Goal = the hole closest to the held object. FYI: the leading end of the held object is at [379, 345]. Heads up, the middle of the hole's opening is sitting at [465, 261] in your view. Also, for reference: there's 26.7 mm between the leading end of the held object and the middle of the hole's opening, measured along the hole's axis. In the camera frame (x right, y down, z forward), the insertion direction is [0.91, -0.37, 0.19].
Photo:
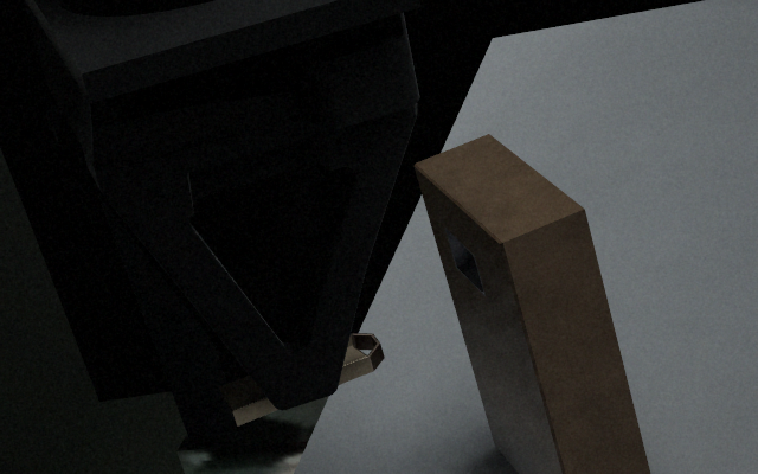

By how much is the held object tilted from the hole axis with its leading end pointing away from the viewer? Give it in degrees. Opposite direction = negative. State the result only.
-1
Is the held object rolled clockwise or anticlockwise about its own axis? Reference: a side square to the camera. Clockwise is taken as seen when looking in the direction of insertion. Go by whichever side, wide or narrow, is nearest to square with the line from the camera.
Clockwise
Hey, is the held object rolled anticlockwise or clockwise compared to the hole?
Clockwise
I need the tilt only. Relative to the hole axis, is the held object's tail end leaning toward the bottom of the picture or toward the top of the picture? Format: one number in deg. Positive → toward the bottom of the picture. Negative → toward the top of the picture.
-1
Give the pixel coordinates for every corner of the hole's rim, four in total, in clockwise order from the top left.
[446, 229], [473, 255], [484, 294], [456, 267]
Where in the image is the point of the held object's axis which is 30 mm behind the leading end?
[258, 394]
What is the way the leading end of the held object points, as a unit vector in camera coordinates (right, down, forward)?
[0.92, -0.36, 0.18]
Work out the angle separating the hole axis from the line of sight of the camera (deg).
77°
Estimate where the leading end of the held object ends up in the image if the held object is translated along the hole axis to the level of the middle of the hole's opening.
[483, 302]
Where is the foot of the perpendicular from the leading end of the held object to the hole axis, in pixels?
[361, 304]
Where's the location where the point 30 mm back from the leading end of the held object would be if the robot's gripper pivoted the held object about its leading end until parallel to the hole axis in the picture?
[259, 395]
